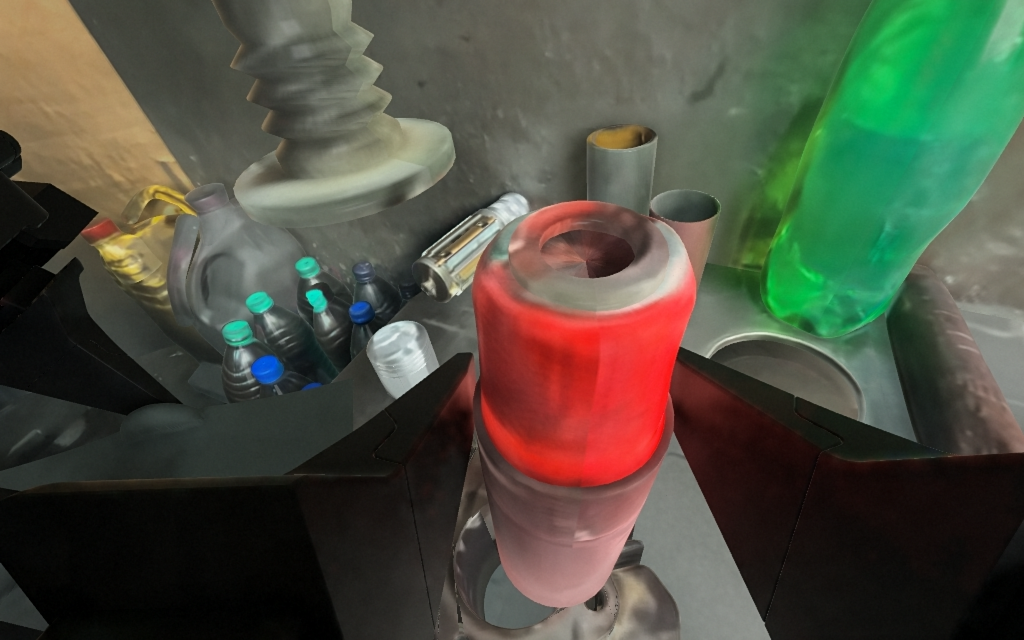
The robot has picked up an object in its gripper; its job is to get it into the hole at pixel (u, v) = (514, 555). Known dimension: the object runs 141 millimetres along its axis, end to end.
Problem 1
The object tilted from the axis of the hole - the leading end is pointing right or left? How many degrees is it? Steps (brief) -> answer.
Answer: Leading end at (555, 538)
50 mm back along its center line: (561, 483)
If it were straight, that would be at (548, 481)
The difference has a component of 12.5 px right
At about 3.18 px/mm, that's 12.5 / 3.18 = 3.9 mm
Its tail end leans asin(3.9 / 50) = 4° that way, so its leading end points left
Answer: 4° left
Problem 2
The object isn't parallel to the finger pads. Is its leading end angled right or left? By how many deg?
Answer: 0°
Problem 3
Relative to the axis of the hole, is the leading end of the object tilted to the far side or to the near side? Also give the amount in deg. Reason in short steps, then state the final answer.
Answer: If it were straight, the object would be seen about 19° from end-on
It's seen about 18° from end-on
Its tail end leans 19 - 18 = 1° to the near side, so its leading end points to the far side
Answer: 1° to the far side
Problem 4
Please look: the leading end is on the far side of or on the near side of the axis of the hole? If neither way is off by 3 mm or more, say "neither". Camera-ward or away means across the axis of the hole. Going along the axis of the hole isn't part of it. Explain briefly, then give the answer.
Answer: Leading end at (555, 538), hole at (514, 555)
Gap along the axis ≈ 4.2 mm
Pushed straight in, it lands at (556, 542)
Its miss has a component of 1.6 px to the far side
Scale that way ≈ 2.69 px/mm
Offset = 1.6 / 2.69 = 0.6 mm
Answer: neither
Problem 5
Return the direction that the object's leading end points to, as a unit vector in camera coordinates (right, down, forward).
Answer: [0.03, 0.71, 0.71]
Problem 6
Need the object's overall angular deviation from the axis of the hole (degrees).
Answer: 5
